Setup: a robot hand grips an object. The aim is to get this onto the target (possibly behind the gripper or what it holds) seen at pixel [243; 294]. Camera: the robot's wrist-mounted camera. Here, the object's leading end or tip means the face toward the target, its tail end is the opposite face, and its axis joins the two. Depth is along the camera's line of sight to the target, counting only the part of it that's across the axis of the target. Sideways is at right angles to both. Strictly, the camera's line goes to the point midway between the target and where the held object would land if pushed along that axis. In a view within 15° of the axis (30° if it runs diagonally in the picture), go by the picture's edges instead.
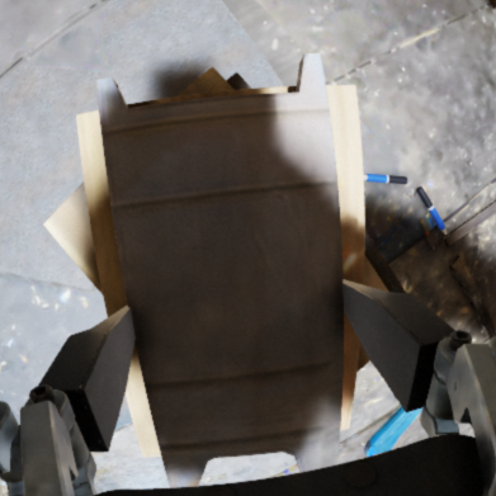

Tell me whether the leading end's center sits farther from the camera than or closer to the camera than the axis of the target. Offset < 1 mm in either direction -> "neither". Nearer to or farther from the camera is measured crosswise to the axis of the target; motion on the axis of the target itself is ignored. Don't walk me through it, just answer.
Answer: closer
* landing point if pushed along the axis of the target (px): (236, 278)
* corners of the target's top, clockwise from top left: (74, 113), (354, 83), (363, 428), (141, 458)

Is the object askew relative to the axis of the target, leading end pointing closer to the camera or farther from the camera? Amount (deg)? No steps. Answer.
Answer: 7.4° farther

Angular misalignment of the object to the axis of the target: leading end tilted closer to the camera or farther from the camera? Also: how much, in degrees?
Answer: 7.4° farther
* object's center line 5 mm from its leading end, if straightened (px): (243, 297)
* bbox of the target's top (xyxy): [74, 83, 363, 458]
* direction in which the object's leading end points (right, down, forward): [0.03, -0.07, 1.00]
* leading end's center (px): (241, 293)
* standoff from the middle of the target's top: 21.0 mm
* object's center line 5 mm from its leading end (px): (242, 295)
